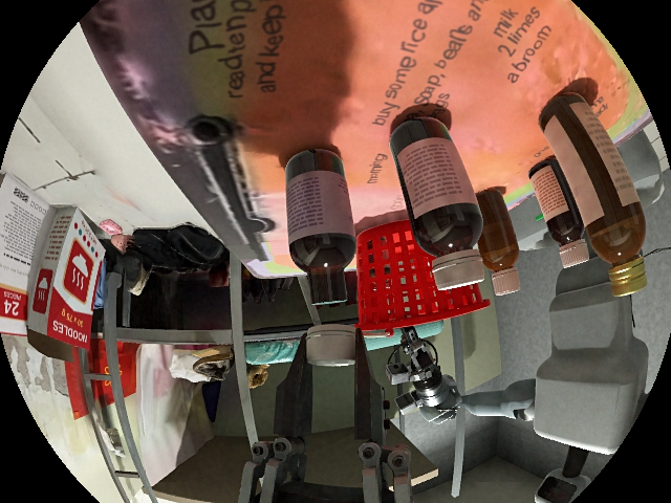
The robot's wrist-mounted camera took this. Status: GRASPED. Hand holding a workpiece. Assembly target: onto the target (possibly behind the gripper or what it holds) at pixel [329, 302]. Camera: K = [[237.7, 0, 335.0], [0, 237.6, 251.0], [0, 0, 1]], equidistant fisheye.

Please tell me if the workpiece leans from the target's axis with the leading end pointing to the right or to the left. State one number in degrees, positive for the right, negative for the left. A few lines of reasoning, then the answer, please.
Leading end at [332, 330]
10 mm back along its center line: [333, 347]
If it were straight, that would be at [335, 347]
The difference has a component of 2.0 px to the left
At about 1.77 px/mm, that's 2.0 / 1.77 = 1.1 mm
Its rear end leans asin(1.1 / 10) = 6° that way, so its leading end points to the right
Answer: 6
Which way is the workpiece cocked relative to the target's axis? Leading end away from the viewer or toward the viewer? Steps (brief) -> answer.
If it were straight, the workpiece would be seen about 94° from end-on
It's seen about 74° from end-on
Its rear end leans 94 - 74 = 20° toward the viewer, so its leading end points away from the viewer
Answer: away
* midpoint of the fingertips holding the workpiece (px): [332, 331]
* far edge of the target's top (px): [329, 303]
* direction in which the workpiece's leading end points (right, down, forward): [-0.01, -0.82, 0.57]
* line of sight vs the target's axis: 87°
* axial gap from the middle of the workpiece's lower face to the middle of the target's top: 16.7 mm
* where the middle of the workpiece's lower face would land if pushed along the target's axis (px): [329, 302]
